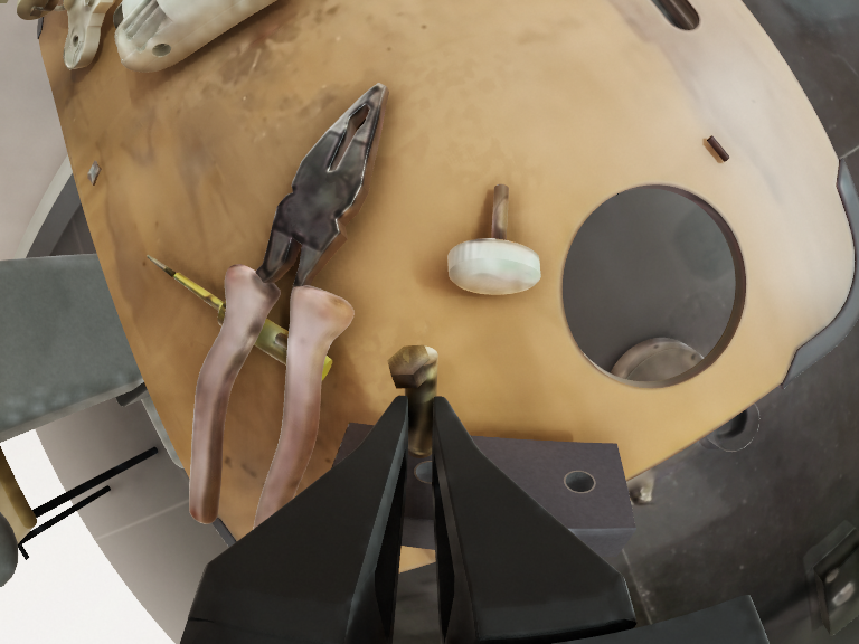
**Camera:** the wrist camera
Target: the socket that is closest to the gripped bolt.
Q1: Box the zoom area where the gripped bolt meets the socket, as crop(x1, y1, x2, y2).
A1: crop(360, 350, 510, 500)
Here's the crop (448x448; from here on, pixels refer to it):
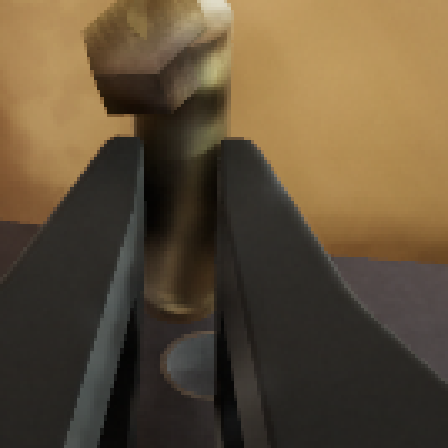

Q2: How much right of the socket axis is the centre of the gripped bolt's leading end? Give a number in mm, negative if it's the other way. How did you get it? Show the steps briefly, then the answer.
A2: Leading end at [178, 301], socket at [212, 364]
Gap along the axis ≈ 8.7 mm
Pushed straight in, it lands at [179, 351]
Its miss has a component of 32.3 px left
Scale that way ≈ 9.11 px/mm
Offset = 32.3 / 9.11 = 3.5 mm
Answer: -3.5

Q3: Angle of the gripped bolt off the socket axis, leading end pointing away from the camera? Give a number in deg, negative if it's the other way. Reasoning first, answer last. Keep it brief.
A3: If it were straight, the gripped bolt would be seen about 40° from end-on
It's seen about 36° from end-on
Its rear end leans 40 - 36 = 4° towards the camera, so its leading end points away from the camera
Answer: 4

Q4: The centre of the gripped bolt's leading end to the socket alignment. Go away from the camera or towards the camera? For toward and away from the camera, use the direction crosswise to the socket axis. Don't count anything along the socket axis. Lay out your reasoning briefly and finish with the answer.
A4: Leading end at [178, 301], socket at [212, 364]
Gap along the axis ≈ 8.7 mm
Pushed straight in, it lands at [179, 351]
Its miss has a component of 13.7 px away from the camera
Scale that way ≈ 7.04 px/mm
Offset = 13.7 / 7.04 = 1.9 mm
Answer: towards
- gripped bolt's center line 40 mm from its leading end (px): [171, 15]
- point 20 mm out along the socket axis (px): [213, 241]
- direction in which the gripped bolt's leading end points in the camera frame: [0.00, 0.81, 0.59]
